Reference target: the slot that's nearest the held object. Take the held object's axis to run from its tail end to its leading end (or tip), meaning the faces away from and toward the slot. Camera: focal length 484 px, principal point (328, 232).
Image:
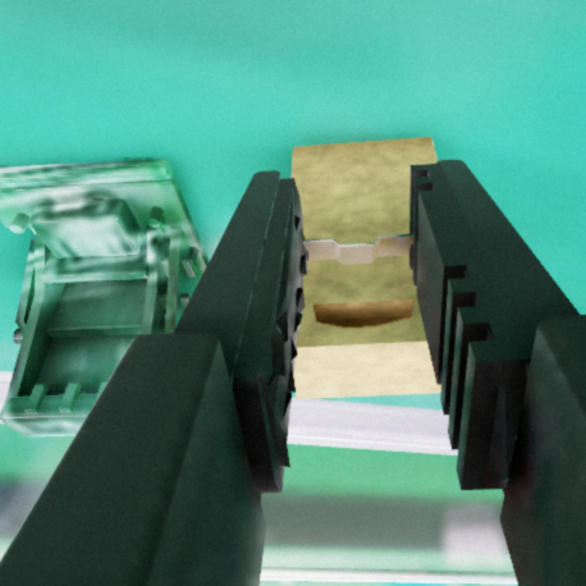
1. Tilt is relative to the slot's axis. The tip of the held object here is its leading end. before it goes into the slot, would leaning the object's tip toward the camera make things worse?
no
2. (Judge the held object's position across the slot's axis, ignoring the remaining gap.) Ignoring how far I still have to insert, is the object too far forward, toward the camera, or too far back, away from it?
It's too far forward.
